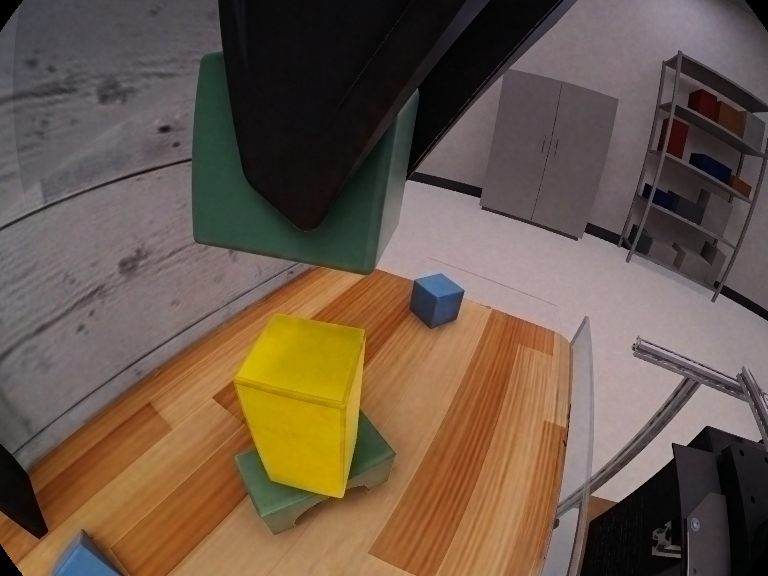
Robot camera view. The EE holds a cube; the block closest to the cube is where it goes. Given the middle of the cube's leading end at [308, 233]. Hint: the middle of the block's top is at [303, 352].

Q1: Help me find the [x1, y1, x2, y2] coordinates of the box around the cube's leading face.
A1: [190, 207, 398, 280]
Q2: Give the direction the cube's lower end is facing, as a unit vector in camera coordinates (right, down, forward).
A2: [-0.14, 0.89, 0.43]
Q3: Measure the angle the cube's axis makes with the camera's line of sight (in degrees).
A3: 73
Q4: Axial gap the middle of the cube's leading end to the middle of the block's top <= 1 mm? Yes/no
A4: no
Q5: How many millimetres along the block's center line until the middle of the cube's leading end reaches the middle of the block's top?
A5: 35.7 mm
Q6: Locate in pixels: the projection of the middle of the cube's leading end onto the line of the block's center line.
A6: [298, 218]
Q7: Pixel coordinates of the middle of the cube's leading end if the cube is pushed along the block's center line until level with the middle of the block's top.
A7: [312, 372]
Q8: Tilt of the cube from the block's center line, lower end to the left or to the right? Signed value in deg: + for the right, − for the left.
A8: -4
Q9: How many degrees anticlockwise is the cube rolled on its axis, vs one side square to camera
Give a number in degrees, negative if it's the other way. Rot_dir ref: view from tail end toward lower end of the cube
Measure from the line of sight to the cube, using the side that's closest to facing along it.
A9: -21
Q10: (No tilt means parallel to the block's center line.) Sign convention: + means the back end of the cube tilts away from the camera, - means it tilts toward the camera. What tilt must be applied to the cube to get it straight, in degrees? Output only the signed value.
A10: -6
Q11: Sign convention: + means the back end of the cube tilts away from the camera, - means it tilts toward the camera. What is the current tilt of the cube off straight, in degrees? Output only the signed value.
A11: +6
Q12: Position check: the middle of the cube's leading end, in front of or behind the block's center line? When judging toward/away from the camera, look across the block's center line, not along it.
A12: in front
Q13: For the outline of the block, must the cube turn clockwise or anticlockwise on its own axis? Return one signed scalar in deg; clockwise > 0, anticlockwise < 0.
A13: -3
